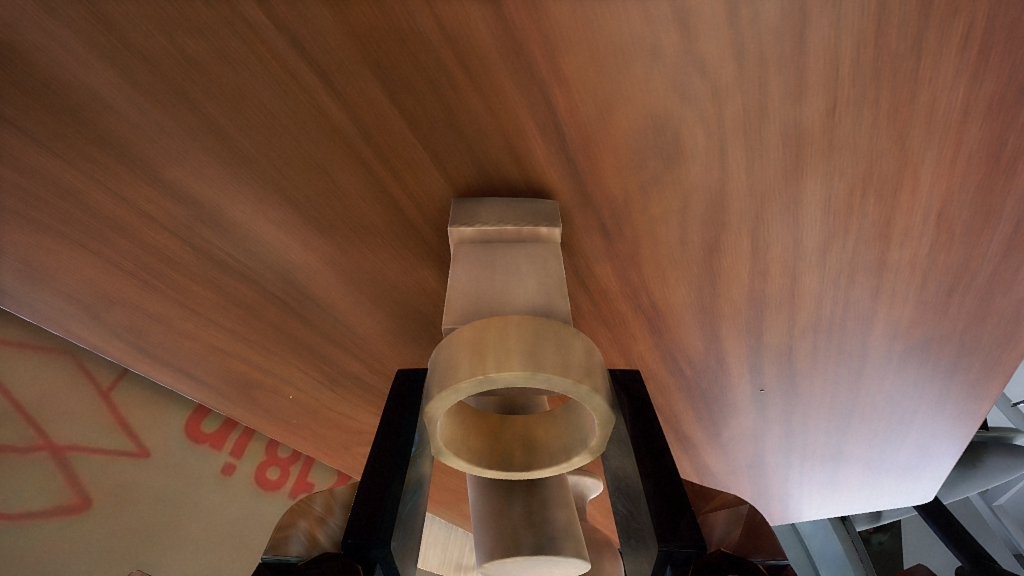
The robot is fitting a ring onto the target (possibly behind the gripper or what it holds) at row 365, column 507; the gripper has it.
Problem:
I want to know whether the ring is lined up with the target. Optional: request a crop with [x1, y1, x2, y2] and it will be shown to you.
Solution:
[370, 180, 670, 480]
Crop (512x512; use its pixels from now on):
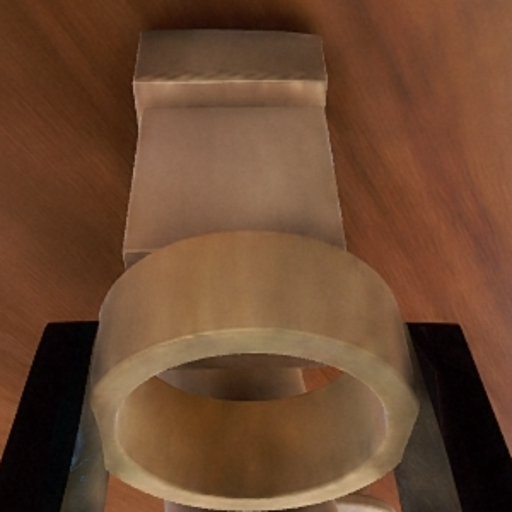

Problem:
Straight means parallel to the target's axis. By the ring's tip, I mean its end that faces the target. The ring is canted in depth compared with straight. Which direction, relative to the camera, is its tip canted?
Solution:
Away from the camera

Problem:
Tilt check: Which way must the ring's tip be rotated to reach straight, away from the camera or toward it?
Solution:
The tip must be rotated 4.2° toward the camera.

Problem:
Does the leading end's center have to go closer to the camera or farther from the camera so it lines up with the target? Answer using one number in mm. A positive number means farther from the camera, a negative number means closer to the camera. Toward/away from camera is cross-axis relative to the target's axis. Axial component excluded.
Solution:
-0.1

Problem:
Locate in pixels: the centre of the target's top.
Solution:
(235, 317)

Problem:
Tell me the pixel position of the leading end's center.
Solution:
(249, 332)

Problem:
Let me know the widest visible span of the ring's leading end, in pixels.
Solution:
300

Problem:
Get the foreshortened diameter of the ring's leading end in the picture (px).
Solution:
187

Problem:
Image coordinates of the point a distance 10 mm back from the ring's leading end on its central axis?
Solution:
(250, 397)

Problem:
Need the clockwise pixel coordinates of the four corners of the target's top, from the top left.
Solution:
(119, 253), (348, 248), (329, 369), (143, 372)

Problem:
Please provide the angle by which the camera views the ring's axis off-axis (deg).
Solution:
52.7

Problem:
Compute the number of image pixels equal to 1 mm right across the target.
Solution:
7.2

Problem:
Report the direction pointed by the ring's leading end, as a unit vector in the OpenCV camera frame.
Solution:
[-0.01, -0.66, 0.76]

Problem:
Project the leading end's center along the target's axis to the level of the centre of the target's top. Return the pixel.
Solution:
(248, 317)
